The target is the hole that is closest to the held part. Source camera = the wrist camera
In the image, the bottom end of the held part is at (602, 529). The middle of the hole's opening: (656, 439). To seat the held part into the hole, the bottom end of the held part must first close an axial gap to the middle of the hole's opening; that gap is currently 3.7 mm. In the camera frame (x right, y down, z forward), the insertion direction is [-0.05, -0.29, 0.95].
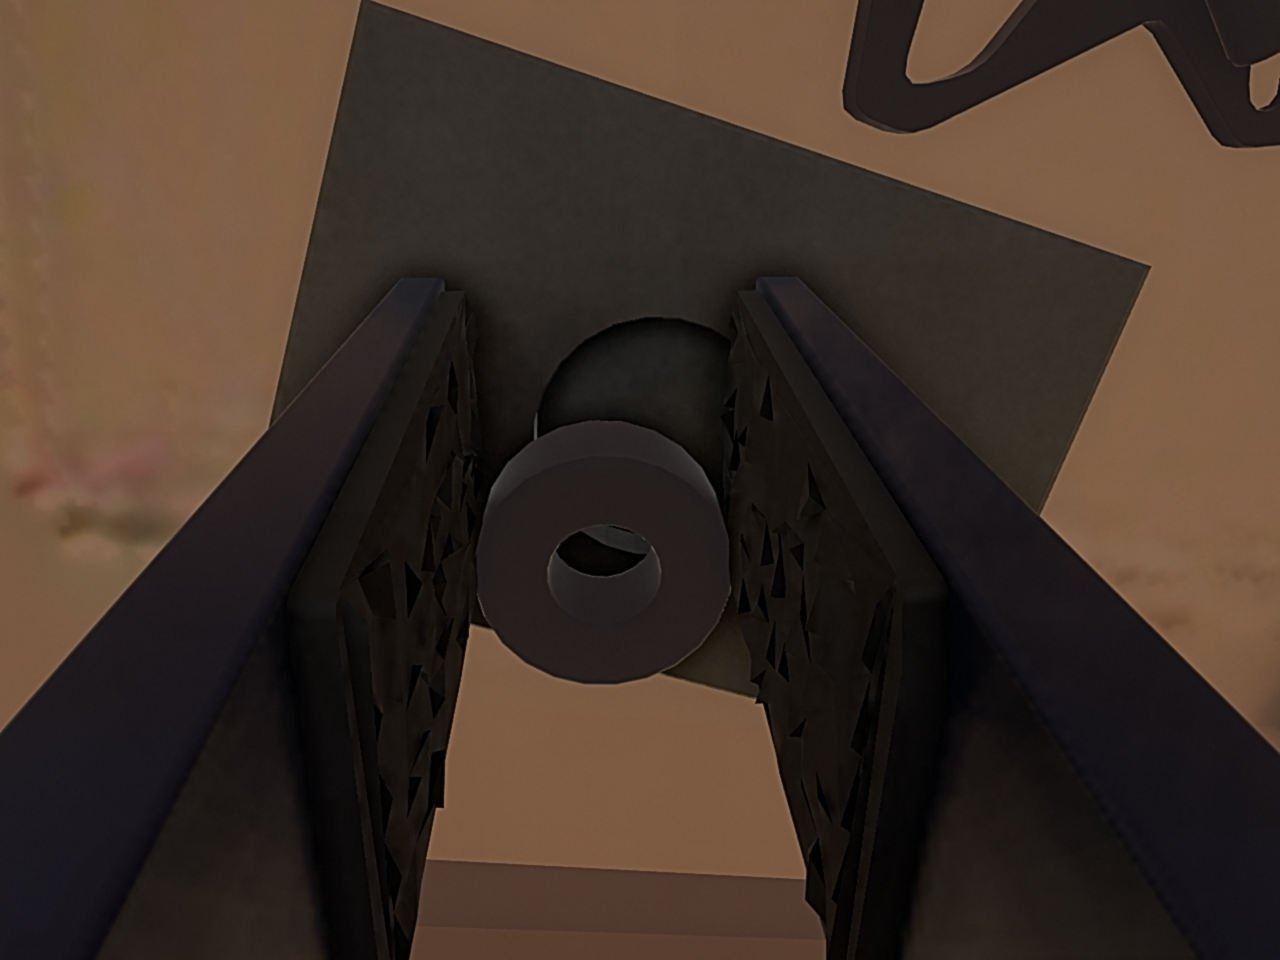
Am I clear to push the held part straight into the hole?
Not yet. Tilt the held part's back end 6° closer to the camera, pivoting on its leading end. Shift the held part 6.4 mm right and 7.2 mm closer to the camera. Then slide it straight in.
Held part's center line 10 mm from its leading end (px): (604, 579)
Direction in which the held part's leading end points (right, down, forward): [-0.05, -0.39, 0.92]
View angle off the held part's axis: 26°
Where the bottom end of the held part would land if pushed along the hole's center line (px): (602, 516)
